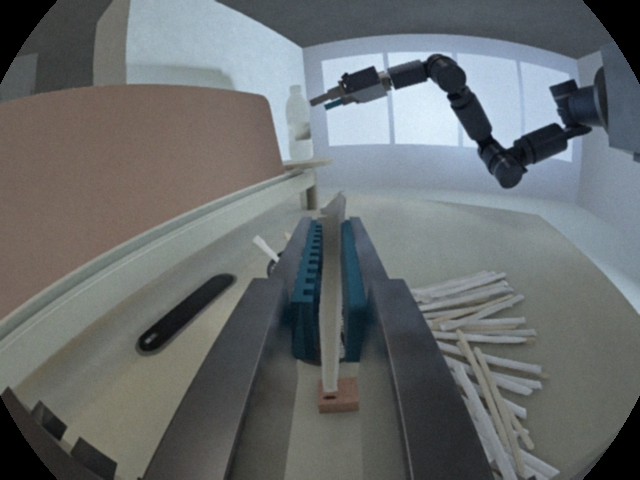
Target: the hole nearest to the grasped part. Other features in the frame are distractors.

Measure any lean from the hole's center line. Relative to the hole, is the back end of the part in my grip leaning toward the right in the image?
Yes
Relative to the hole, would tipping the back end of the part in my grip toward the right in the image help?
No
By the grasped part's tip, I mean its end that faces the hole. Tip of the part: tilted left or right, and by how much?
Left by 3°
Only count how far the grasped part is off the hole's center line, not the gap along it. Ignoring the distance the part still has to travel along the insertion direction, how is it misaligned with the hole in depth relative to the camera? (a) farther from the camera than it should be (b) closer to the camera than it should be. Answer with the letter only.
b
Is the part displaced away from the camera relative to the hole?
No
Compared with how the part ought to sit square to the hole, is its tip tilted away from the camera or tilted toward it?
Away from the camera
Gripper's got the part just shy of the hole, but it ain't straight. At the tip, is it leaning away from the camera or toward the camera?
Away
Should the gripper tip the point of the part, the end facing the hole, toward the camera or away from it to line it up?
Toward the camera
